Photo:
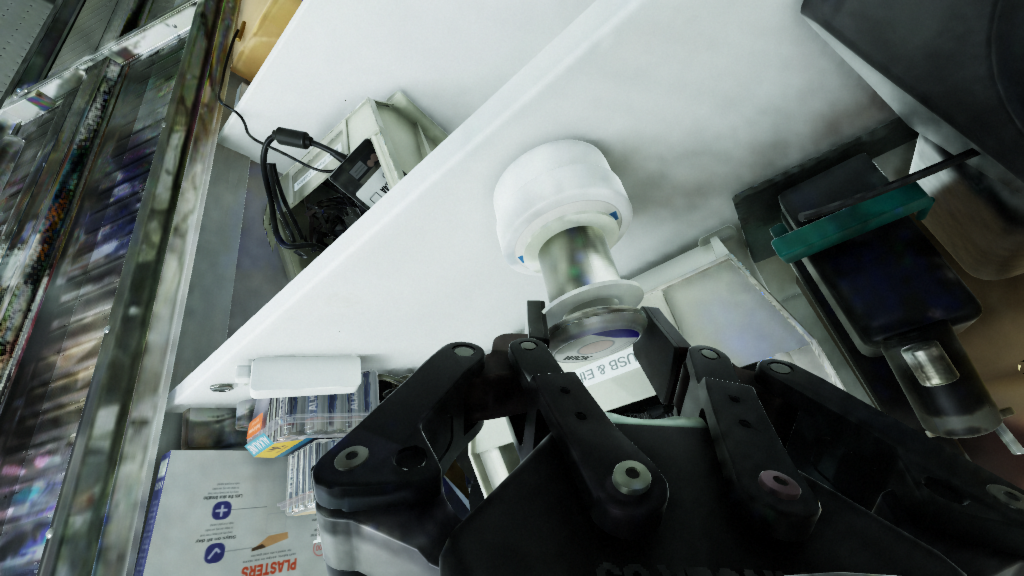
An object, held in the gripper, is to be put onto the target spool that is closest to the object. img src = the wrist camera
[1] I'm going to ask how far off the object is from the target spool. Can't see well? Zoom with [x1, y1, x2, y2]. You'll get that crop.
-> [490, 230, 700, 440]
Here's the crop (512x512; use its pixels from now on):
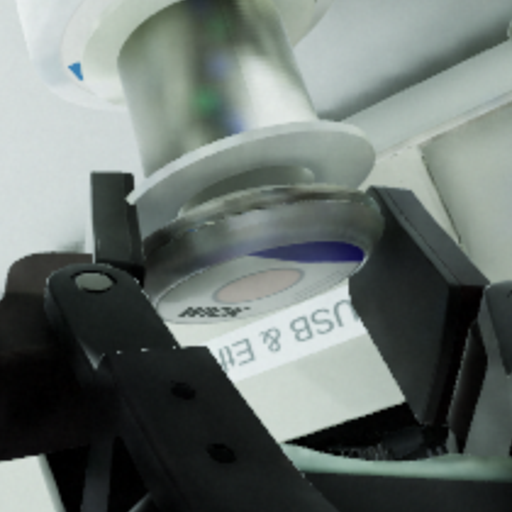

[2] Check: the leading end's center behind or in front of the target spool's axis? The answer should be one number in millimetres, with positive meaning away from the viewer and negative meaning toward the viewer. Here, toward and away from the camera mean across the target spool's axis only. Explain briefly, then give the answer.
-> Leading end at (238,222), target spool at (247,201)
Gap along the axis ≈ 0.8 mm
Pushed straight on, it lands at (236,218)
Its miss has a component of 12.8 px away from the viewer
Scale that way ≈ 2.16 px/mm
Offset = 12.8 / 2.16 = 5.9 mm
=> 5.9

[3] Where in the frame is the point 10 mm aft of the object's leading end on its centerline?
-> (255,278)

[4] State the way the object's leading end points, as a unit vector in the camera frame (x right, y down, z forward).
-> [-0.20, -0.87, 0.46]

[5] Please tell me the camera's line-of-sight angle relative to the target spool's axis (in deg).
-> 69
